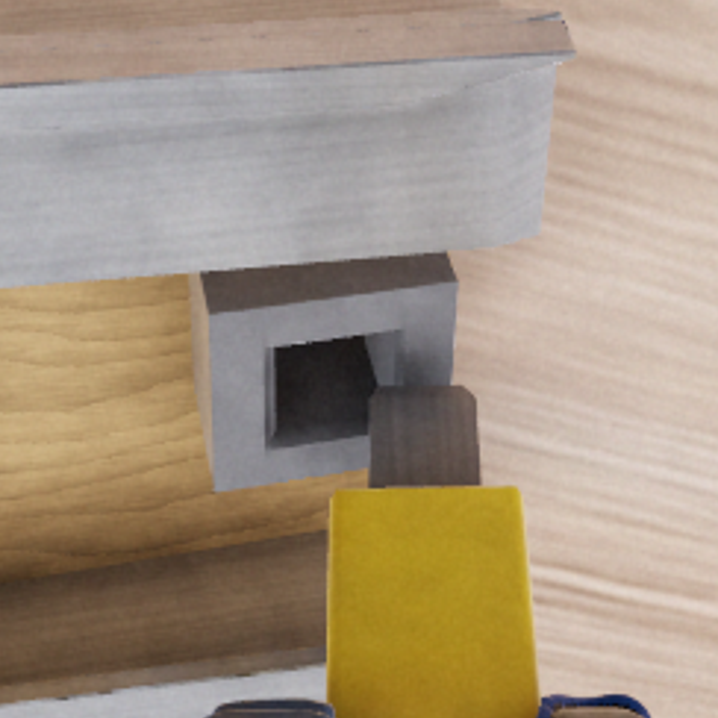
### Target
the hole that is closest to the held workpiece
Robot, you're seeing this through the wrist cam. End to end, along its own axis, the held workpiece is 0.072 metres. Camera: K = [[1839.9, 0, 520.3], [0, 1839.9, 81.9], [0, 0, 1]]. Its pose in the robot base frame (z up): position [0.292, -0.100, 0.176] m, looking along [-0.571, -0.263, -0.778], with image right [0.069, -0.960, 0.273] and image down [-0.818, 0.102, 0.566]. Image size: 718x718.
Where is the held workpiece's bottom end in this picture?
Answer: (420, 414)

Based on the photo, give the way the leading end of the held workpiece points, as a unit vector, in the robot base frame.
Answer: [0.02, -0.21, -0.98]

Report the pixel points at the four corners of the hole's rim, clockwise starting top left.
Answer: (268, 350), (401, 332), (397, 427), (269, 446)

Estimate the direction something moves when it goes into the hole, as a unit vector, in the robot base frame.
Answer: [0.00, 0.00, -1.00]

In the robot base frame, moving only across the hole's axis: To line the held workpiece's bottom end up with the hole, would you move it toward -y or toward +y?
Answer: +y

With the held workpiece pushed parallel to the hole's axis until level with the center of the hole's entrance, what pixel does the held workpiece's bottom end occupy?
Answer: (413, 392)

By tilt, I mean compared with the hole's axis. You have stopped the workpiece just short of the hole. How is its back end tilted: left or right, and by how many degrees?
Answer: Left, 12°

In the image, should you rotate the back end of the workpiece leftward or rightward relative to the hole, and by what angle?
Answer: Rightward, 12°

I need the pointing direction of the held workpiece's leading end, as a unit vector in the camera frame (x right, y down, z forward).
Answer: [-0.07, -0.59, 0.80]

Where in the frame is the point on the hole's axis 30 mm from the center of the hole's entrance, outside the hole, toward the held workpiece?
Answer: (392, 596)

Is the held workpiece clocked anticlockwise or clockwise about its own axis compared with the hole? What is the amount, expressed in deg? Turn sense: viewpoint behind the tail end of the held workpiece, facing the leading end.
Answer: 1 degree anticlockwise

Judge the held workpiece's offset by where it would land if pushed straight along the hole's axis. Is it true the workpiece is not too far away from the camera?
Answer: No

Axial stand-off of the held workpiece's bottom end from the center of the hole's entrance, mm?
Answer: 4 mm
